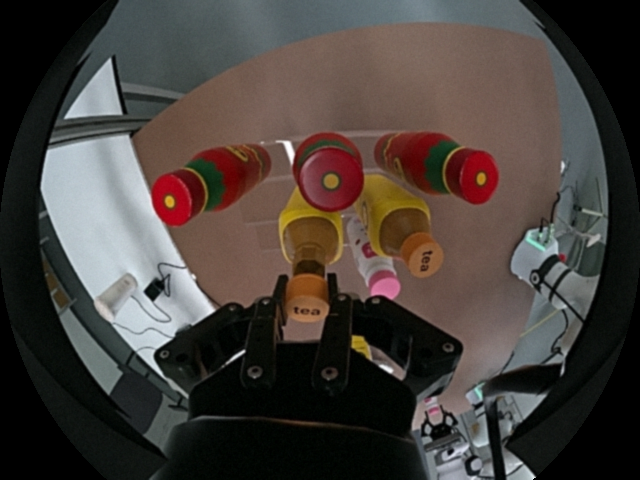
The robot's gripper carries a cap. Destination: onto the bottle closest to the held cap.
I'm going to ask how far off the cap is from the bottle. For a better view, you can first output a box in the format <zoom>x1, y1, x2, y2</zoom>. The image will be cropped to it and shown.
<zoom>260, 230, 360, 330</zoom>
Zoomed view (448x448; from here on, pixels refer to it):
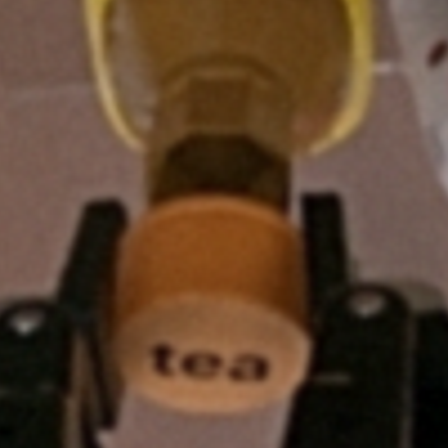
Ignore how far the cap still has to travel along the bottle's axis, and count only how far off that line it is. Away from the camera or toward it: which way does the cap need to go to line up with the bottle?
toward
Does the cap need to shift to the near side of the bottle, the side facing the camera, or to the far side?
near
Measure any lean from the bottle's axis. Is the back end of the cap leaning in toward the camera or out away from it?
away
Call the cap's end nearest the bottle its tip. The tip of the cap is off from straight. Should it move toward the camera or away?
away
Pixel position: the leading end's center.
[214, 256]
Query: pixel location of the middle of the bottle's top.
[217, 188]
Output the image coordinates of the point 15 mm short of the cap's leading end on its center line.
[212, 330]
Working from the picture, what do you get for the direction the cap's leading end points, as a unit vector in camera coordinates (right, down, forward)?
[-0.02, -0.61, 0.80]
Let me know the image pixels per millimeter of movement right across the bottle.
6.1
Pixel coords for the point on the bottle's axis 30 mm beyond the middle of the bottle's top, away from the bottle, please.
[208, 307]
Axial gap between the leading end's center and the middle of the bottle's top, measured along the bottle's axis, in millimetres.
7.3 mm
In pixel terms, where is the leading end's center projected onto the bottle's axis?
[215, 213]
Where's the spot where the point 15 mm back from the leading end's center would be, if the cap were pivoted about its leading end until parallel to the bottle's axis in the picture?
[210, 317]
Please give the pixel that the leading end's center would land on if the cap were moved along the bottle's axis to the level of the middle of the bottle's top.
[216, 230]
